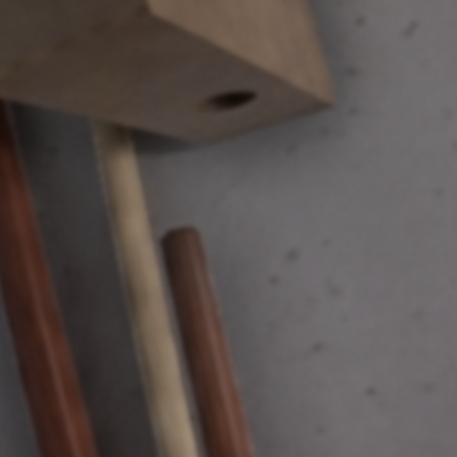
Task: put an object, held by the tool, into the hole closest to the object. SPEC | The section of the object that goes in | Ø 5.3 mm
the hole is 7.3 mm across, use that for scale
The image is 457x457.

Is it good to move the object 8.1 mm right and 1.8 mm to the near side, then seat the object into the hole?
Yes. It's already straight, so go ahead.
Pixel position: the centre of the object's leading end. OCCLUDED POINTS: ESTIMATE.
(177, 230)
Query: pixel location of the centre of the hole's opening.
(224, 102)
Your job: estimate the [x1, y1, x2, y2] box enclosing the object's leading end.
[156, 224, 198, 235]
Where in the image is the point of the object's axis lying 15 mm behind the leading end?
(207, 363)
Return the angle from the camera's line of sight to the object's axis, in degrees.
82°
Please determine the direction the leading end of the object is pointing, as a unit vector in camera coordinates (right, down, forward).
[-0.22, -0.97, -0.05]
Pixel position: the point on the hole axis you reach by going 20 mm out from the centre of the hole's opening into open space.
(265, 279)
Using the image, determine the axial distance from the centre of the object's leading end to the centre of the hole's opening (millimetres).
12.5 mm
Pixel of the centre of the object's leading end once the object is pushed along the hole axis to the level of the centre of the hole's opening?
(153, 122)
